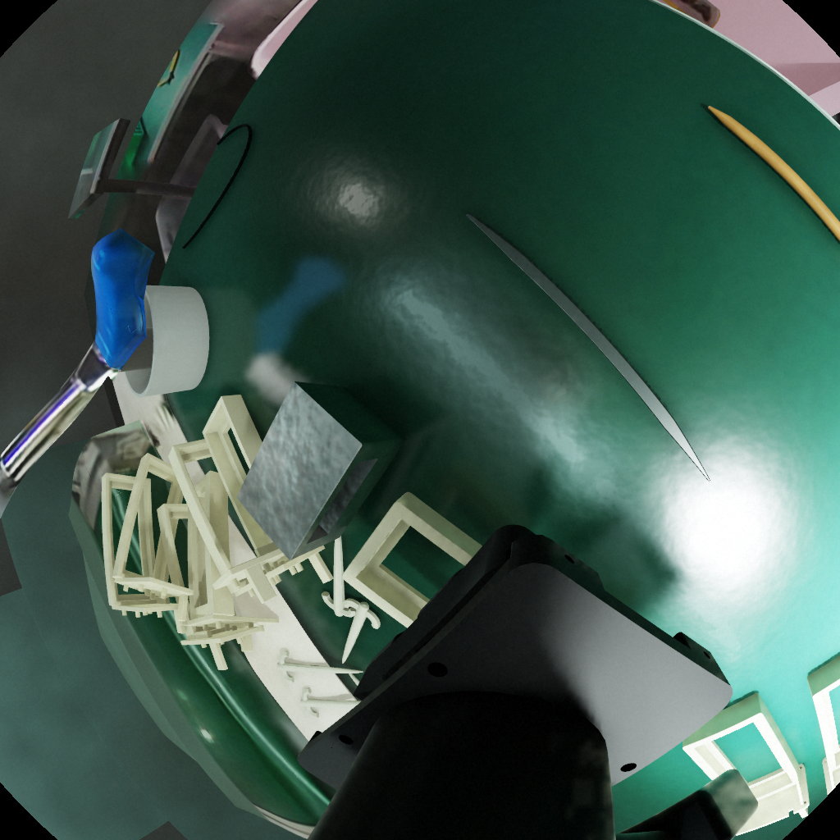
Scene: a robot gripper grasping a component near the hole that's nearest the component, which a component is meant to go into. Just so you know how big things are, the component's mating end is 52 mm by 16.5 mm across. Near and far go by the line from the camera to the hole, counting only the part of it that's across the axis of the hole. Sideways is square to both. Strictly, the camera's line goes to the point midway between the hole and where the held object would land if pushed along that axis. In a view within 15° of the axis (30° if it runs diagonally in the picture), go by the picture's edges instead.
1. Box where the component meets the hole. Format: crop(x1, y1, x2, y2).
crop(260, 390, 520, 650)
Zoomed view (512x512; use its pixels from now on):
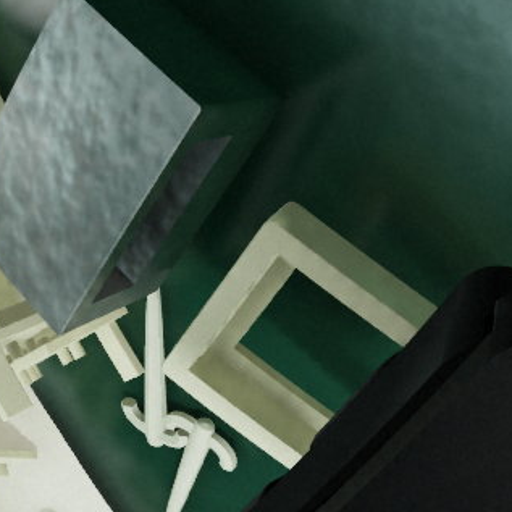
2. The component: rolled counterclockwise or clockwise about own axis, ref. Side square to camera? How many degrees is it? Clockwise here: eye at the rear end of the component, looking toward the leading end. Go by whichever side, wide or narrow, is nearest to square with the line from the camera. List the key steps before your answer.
Across its leading end, its midline runs from (172, 355) to (279, 207)
Square to the camera, that would run from (155, 368) to (288, 204)
So it's rolled about 31° counterclockwise
Answer: counterclockwise, 31°
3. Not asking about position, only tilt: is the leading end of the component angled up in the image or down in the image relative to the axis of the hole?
down
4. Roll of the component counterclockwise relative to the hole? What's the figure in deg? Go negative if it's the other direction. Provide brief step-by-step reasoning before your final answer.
Across its leading end, its midline runs from (172, 355) to (279, 207)
Matched to the hole, that would run from (173, 354) to (278, 207)
So it's rolled about 1° clockwise
Answer: -1
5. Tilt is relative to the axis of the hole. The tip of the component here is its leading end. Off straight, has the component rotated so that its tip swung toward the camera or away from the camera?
Toward the camera
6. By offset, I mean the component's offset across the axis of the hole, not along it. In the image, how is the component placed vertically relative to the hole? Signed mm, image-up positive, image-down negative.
-0.7 mm
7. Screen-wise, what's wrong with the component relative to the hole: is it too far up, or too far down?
It's too far down on the screen.
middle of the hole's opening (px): (159, 222)
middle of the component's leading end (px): (222, 286)
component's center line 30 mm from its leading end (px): (322, 362)
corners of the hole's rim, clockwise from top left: (192, 143), (233, 134), (133, 285), (90, 304)
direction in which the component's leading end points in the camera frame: [-0.79, -0.58, 0.17]
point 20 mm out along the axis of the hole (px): (216, 277)
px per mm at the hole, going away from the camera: 1.3
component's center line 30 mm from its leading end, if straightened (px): (315, 370)
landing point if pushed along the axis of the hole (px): (157, 224)
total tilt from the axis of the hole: 8°
